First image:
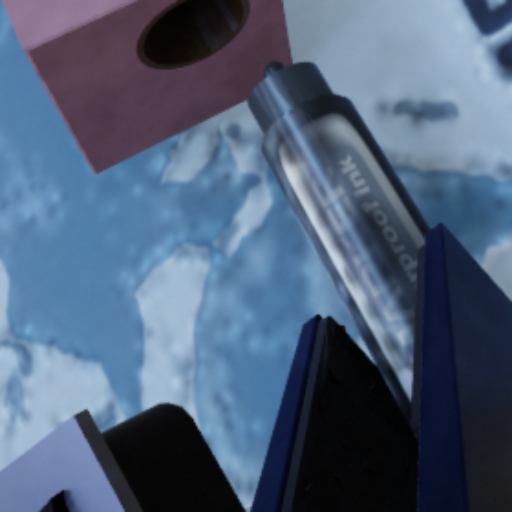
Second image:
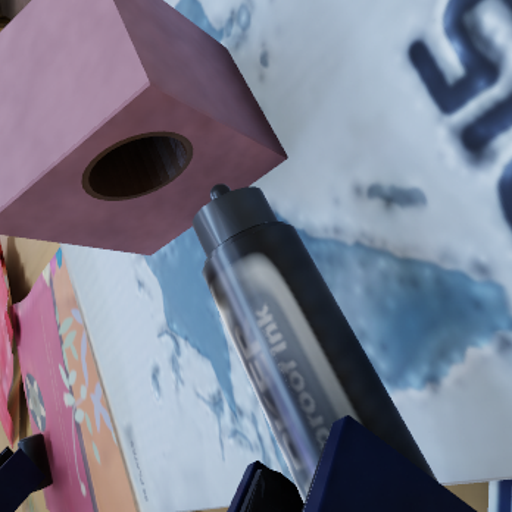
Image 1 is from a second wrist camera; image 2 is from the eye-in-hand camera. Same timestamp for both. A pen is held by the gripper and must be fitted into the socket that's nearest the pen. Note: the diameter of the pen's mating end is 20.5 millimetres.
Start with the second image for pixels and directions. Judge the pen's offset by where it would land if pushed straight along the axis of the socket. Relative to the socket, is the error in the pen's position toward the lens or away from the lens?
Away from the lens
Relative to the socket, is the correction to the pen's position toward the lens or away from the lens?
Toward the lens
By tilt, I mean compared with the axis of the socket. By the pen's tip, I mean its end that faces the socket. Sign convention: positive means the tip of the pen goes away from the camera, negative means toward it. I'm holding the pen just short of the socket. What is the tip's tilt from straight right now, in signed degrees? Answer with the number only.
-2
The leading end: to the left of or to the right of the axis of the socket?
Right
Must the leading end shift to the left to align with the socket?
Yes
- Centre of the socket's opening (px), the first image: [194, 29]
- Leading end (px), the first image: [269, 63]
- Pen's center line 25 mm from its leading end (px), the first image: [329, 165]
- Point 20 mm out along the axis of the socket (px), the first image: [237, 109]
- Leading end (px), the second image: [216, 185]
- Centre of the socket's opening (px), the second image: [139, 168]
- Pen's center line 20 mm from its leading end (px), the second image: [258, 269]
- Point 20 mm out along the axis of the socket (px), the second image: [171, 249]
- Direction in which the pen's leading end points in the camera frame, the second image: [-0.42, -0.79, 0.44]
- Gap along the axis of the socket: 10.0 mm
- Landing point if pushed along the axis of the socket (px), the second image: [198, 148]
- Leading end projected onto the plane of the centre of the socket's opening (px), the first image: [248, 26]
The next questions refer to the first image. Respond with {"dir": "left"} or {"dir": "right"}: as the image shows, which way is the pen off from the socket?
{"dir": "right"}
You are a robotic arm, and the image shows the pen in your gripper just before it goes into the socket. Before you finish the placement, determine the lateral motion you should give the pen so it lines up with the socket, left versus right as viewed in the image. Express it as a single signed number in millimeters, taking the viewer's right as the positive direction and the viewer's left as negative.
-9.8 mm
